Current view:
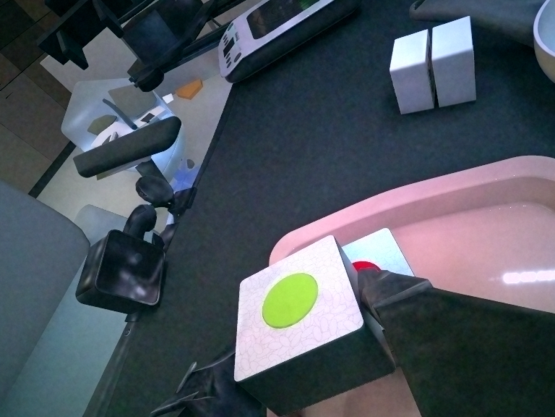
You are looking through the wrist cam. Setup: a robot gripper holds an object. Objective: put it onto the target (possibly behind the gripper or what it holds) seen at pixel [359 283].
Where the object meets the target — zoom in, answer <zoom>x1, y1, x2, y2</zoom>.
<zoom>130, 97, 450, 417</zoom>
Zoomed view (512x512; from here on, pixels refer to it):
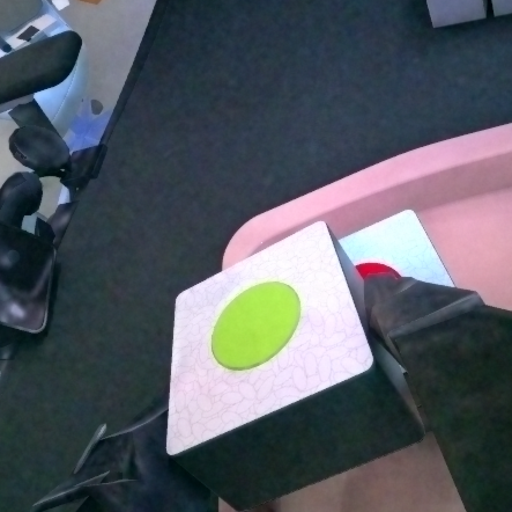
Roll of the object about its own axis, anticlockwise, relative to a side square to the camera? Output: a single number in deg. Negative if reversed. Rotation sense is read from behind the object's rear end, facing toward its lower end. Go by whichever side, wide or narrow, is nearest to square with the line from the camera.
-24
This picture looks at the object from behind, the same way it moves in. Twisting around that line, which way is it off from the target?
Counterclockwise.
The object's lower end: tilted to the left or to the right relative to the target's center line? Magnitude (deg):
5° right
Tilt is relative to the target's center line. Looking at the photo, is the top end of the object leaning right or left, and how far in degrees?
Left, 5°
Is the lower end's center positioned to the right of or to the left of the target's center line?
Left
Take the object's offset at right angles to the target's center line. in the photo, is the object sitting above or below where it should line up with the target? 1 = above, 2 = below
2
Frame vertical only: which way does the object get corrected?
Toward the top
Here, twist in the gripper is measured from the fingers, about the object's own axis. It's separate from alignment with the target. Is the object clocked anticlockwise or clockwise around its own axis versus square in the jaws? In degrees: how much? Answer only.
1° anticlockwise
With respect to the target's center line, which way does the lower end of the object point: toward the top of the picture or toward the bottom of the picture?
Down
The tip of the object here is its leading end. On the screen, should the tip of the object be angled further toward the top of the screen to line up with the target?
Yes
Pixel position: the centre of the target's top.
(366,298)
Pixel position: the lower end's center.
(308,386)
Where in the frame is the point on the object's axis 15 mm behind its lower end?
(271,342)
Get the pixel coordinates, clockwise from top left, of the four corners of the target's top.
(276,265), (412,205), (487,342), (313,406)
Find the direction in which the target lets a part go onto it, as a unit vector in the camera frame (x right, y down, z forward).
[0.47, 0.59, 0.66]
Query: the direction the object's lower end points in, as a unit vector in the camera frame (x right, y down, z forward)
[0.53, 0.72, 0.45]
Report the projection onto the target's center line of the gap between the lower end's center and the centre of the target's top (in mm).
9.3
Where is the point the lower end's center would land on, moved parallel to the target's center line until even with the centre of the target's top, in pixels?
(325,400)
